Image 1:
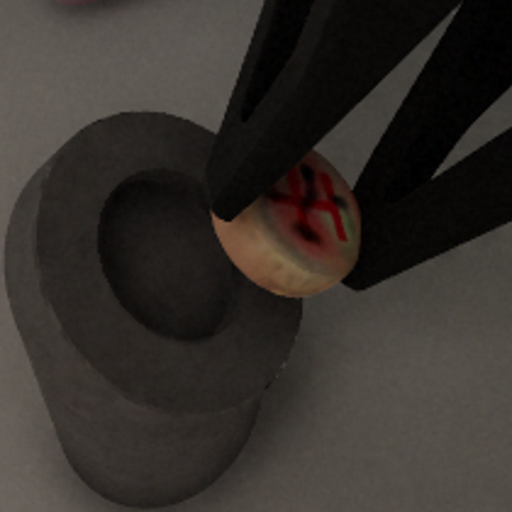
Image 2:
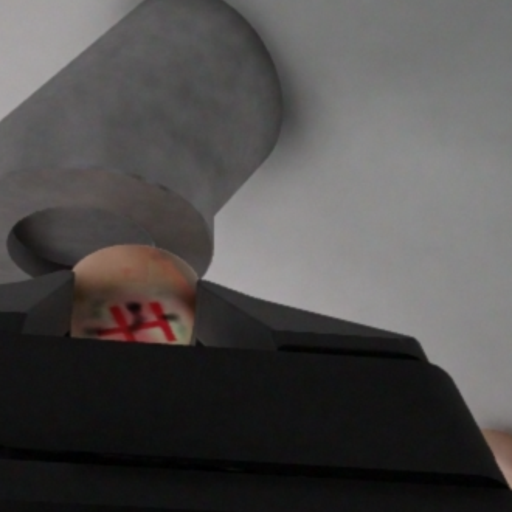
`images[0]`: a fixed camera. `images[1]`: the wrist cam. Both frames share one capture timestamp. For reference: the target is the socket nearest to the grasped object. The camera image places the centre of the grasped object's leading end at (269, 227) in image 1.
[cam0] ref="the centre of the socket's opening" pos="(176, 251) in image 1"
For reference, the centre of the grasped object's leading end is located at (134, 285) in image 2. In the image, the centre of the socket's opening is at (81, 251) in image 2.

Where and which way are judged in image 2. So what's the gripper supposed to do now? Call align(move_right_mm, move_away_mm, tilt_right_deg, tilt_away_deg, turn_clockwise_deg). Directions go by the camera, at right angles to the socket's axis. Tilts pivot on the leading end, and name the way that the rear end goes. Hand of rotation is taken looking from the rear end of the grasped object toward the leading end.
align(-11.0, 6.2, 0, 7, 0)
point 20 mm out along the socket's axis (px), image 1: (236, 213)
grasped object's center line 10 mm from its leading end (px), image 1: (304, 201)
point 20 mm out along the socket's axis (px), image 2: (74, 334)
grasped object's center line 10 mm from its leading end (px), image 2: (132, 325)
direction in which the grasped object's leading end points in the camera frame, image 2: [0.01, -0.77, 0.63]
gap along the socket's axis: 11.5 mm
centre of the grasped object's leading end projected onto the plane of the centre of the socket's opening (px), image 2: (136, 237)
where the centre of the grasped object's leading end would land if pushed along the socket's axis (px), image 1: (234, 247)
